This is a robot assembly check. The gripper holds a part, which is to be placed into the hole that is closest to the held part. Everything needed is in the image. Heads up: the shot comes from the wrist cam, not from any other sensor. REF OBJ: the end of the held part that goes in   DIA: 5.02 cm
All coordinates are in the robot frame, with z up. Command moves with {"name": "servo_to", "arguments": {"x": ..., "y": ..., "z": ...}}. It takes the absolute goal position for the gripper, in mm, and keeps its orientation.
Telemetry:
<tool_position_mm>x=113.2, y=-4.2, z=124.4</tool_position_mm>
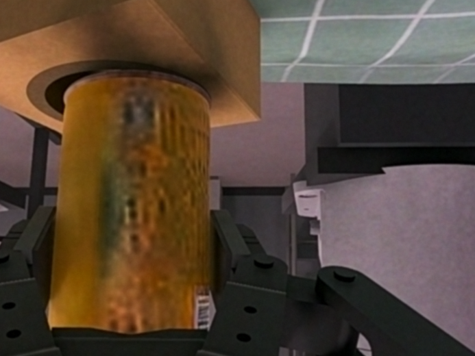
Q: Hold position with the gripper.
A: {"name": "servo_to", "arguments": {"x": 113.2, "y": -4.2, "z": 124.4}}
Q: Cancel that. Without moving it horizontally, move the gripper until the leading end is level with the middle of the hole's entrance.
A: {"name": "servo_to", "arguments": {"x": 113.2, "y": -4.2, "z": 121.5}}
